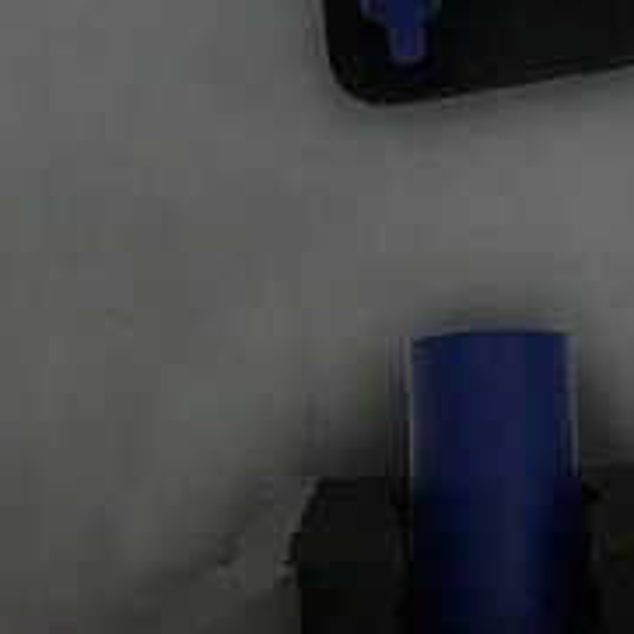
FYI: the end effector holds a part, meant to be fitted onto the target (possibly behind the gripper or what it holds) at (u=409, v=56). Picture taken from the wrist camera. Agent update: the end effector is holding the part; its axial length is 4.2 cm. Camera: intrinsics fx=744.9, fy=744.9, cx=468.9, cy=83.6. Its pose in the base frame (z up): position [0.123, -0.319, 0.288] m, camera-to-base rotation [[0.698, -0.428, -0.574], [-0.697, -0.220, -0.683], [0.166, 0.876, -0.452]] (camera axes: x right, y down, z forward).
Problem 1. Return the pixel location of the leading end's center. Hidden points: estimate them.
[488, 341]
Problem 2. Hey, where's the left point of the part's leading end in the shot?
[407, 345]
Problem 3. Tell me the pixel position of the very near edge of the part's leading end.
[488, 330]
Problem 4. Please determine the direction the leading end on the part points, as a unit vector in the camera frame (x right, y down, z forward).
[-0.04, -0.90, 0.44]
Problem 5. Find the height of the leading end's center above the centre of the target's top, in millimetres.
35.4 mm
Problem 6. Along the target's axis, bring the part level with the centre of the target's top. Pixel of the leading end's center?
[443, 78]
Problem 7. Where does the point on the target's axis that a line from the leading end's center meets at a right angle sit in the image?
[451, 338]
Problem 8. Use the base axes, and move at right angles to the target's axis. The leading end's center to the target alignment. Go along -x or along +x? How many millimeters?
+x, 2.2 mm
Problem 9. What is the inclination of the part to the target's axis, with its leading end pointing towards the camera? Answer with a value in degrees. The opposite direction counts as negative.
1.1
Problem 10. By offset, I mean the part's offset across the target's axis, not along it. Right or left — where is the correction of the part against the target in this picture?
Left
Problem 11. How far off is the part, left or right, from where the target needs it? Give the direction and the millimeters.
4.0 mm right
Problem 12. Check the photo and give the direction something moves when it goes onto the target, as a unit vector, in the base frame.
[0.00, 0.00, -1.00]
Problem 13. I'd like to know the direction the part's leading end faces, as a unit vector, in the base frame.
[0.11, -0.07, -0.99]
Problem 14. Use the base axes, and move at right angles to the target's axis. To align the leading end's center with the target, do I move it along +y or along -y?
+y
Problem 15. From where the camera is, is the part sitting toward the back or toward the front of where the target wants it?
back
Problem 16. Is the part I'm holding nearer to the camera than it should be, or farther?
It's farther than it should be.
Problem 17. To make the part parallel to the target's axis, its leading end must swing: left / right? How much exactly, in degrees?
Left, 7.3°
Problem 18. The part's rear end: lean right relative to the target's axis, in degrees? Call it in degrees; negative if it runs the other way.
-7.3
